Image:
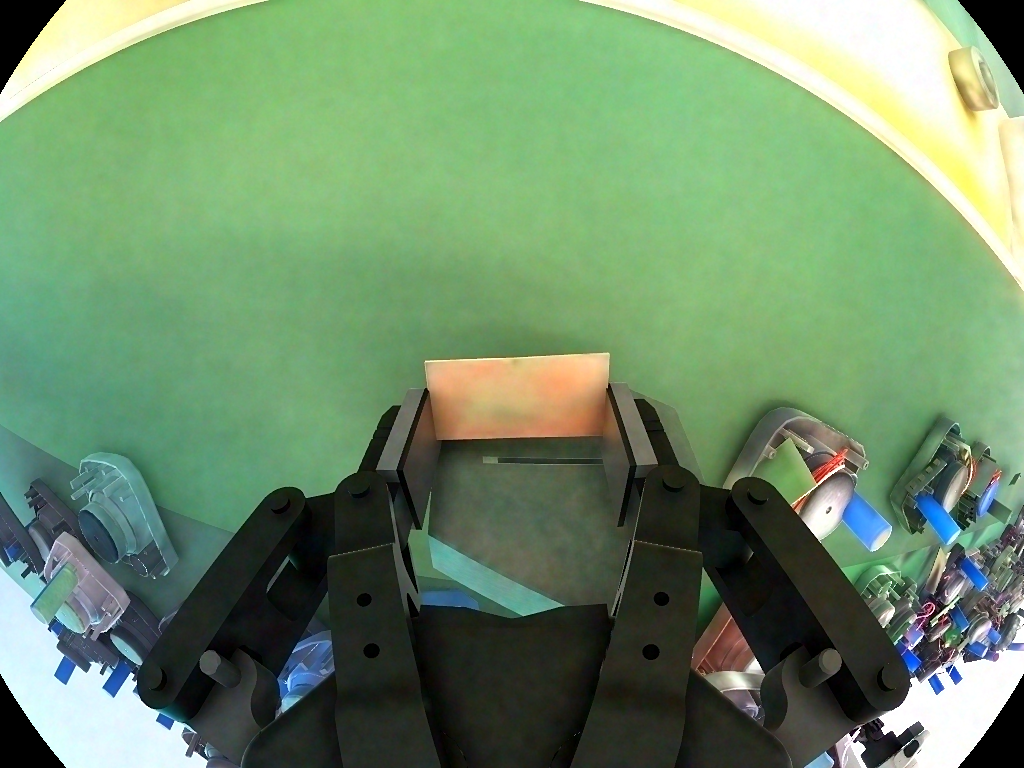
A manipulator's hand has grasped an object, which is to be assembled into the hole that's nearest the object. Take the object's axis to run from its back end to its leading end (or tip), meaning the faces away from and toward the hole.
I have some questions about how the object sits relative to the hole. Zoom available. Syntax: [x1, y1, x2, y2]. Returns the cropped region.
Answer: [270, 130, 740, 600]
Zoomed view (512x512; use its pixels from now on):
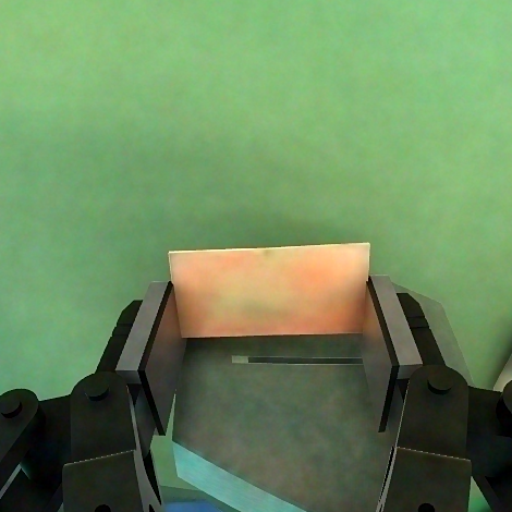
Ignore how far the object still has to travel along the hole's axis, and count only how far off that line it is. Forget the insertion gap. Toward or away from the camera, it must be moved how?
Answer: Away from the camera
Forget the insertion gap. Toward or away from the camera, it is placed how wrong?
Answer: Too much toward the camera
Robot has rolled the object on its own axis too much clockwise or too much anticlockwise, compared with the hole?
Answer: clockwise
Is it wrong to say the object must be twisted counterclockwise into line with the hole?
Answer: No
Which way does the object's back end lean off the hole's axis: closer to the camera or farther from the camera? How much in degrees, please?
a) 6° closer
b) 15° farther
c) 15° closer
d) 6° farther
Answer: b
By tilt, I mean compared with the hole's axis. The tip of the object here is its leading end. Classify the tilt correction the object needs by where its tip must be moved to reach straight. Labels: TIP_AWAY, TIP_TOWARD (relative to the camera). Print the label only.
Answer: TIP_AWAY
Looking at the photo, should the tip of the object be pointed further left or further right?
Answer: It should be pointed further left.
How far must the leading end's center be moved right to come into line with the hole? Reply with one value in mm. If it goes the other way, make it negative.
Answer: 19.8
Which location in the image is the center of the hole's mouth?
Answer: (335, 361)
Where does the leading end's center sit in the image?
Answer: (270, 336)
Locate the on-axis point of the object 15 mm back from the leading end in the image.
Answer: (266, 286)
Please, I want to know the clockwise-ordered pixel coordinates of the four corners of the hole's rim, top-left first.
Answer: (247, 356), (412, 357), (414, 363), (247, 362)
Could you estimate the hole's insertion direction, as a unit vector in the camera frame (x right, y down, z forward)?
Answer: [-0.11, 0.73, 0.67]
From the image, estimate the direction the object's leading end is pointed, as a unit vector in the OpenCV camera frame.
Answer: [0.08, 0.91, 0.41]
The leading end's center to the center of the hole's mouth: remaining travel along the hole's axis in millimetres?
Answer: 11.7 mm
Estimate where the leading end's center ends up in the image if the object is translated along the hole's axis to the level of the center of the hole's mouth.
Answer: (266, 361)
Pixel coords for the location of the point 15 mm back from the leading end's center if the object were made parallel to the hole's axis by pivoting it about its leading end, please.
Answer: (277, 297)
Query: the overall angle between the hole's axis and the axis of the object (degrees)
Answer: 21
